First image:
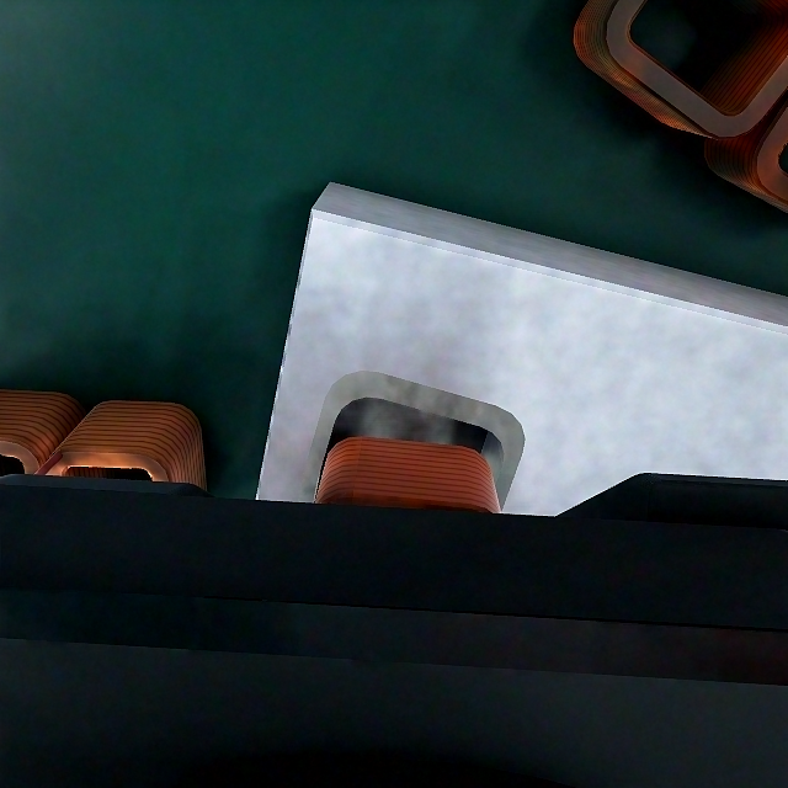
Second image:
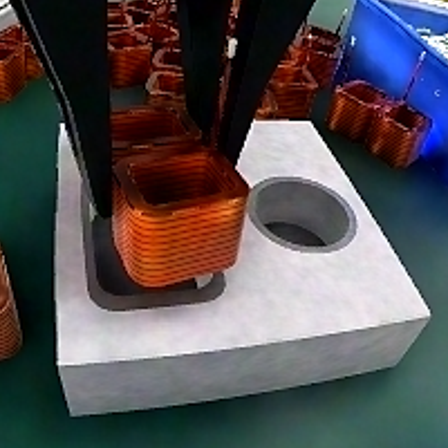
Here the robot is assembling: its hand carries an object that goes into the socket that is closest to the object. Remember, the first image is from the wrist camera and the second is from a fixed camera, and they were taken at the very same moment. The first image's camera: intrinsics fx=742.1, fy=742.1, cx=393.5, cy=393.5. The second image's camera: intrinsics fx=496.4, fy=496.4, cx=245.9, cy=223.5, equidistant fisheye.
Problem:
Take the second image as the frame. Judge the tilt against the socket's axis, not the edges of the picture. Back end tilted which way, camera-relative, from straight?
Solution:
Away from the camera.

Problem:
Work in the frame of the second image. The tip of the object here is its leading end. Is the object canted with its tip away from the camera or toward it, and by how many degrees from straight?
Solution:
Tip toward the camera, 4°

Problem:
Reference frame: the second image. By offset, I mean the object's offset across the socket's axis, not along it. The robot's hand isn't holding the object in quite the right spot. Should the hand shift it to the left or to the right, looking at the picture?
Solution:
It should shift it to the left.

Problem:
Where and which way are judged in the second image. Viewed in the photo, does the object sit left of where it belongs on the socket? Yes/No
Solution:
No

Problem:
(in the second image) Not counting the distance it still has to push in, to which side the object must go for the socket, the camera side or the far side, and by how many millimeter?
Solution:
To the far side, 2.9 mm.

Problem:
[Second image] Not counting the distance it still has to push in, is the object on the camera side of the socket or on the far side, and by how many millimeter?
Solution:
On the camera side, 2.9 mm.

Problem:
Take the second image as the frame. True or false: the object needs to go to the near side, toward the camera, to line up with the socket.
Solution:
False

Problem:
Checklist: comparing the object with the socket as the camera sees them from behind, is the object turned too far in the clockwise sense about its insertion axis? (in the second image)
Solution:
No

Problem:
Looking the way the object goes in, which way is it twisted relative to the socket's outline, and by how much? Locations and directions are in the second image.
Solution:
Counterclockwise, 11°
